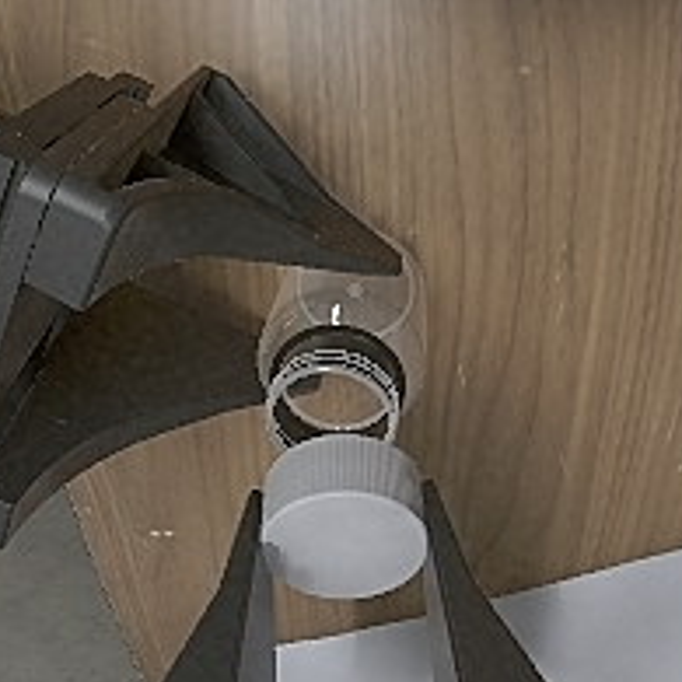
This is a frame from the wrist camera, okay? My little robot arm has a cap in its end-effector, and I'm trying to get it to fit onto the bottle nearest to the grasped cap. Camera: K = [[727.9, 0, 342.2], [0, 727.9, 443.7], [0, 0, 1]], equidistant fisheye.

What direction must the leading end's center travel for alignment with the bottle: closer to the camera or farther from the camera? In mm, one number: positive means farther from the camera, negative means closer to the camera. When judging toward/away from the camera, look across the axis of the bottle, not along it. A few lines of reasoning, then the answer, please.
Leading end at (340,489), bottle at (329,423)
Gap along the axis ≈ 17.3 mm
Pushed straight on, it lands at (347,444)
Its miss has a component of 18.2 px farther from the camera
Scale that way ≈ 3.22 px/mm
Offset = 18.2 / 3.22 = 5.7 mm
=> -5.7
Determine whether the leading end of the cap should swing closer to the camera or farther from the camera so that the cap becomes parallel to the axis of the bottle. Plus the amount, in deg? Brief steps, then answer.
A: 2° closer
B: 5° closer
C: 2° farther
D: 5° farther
If it were straight, the cap would be seen about 41° from end-on
It's seen about 46° from end-on
Its rear end leans 46 - 41 = 5° farther from the camera, so its leading end points closer to the camera
=> D
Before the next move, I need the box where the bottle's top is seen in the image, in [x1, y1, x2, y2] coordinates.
[263, 365, 396, 474]
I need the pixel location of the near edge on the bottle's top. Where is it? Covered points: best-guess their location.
(339,366)
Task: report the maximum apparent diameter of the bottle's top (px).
133
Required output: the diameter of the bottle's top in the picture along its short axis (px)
107
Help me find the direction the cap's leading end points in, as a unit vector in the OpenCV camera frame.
[-0.01, -0.68, 0.74]
